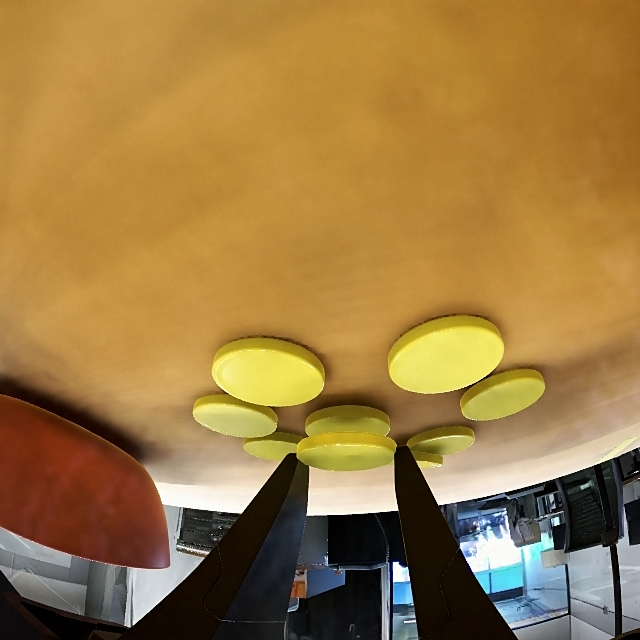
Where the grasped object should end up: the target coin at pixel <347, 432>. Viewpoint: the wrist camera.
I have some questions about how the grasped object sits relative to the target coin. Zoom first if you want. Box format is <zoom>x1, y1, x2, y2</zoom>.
<zoom>250, 290, 470, 510</zoom>
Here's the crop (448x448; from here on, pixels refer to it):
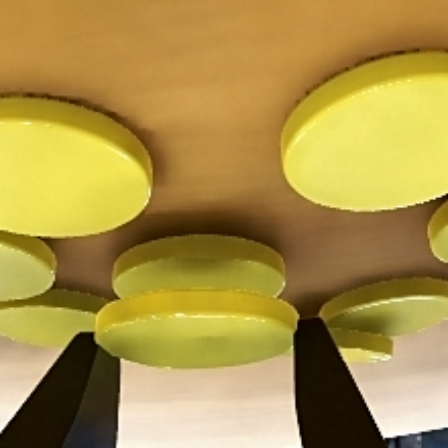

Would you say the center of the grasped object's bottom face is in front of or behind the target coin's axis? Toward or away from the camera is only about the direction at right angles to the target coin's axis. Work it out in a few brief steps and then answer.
Leading end at [197, 321], target coin at [198, 290]
Gap along the axis ≈ 9.7 mm
Pushed straight on, it lands at [196, 259]
Its miss has a component of 31.0 px toward the viewer
Scale that way ≈ 2.36 px/mm
Offset = 31.0 / 2.36 = 13.1 mm
Final answer: In front

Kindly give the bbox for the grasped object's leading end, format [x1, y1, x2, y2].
[96, 286, 298, 347]

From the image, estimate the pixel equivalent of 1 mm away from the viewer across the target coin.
2.1

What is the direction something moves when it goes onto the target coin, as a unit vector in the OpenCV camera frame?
[0.02, -0.76, 0.65]

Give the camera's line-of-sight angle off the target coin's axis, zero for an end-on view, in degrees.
69

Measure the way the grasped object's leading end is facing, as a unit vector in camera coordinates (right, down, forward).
[0.04, -0.77, 0.64]

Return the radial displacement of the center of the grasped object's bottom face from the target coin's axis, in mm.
13.1
